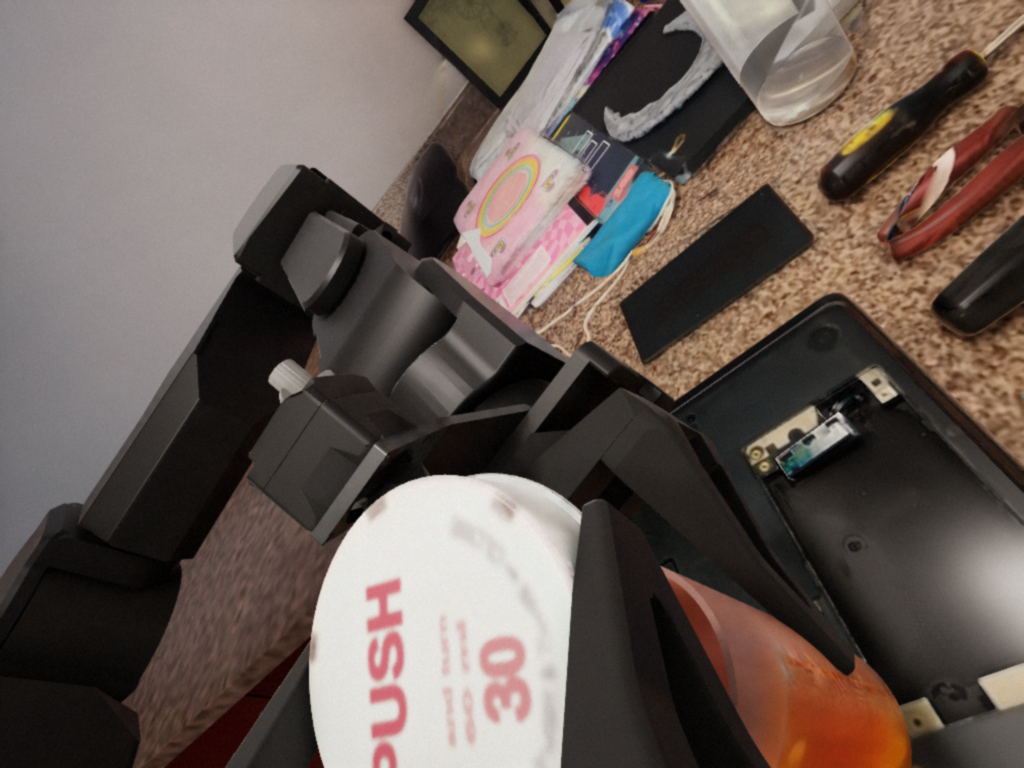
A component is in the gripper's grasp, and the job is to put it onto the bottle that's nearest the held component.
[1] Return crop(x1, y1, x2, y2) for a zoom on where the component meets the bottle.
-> crop(300, 228, 840, 768)
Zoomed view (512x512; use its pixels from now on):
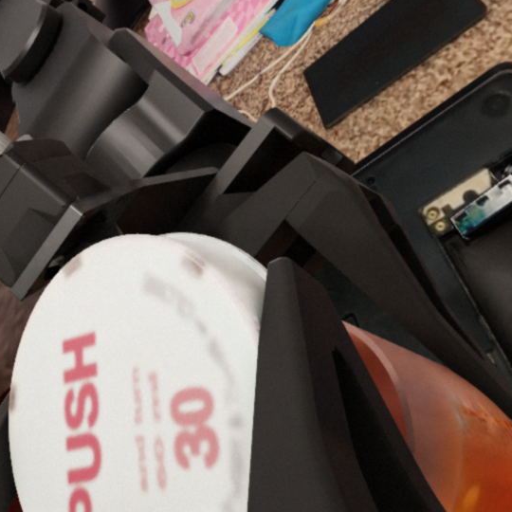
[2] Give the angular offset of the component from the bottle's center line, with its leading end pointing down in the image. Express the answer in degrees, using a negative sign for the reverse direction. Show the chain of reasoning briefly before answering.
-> Leading end at [173, 398]
10 mm back along its center line: [137, 407]
If it were straight, that would be at [129, 388]
The difference has a component of 17.1 px down in the image
At about 6.67 px/mm, that's 17.1 / 6.67 = 2.6 mm
Its back end leans asin(2.6 / 10) = 15° that way, so its leading end points up in the image
Answer: -15
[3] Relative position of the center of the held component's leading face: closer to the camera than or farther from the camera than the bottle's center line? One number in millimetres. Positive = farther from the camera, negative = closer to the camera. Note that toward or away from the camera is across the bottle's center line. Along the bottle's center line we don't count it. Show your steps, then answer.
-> Leading end at [173, 398], bottle at [306, 430]
Gap along the axis ≈ 38.3 mm
Pushed straight on, it lands at [305, 428]
Its miss has a component of 1.2 px farther from the camera
Scale that way ≈ 3.75 px/mm
Offset = 1.2 / 3.75 = 0.3 mm
Answer: 0.3
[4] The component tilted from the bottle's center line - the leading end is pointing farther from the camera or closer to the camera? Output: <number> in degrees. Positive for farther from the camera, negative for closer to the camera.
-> 15
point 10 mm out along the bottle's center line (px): [276, 424]
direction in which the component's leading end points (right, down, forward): [0.56, 0.23, 0.79]
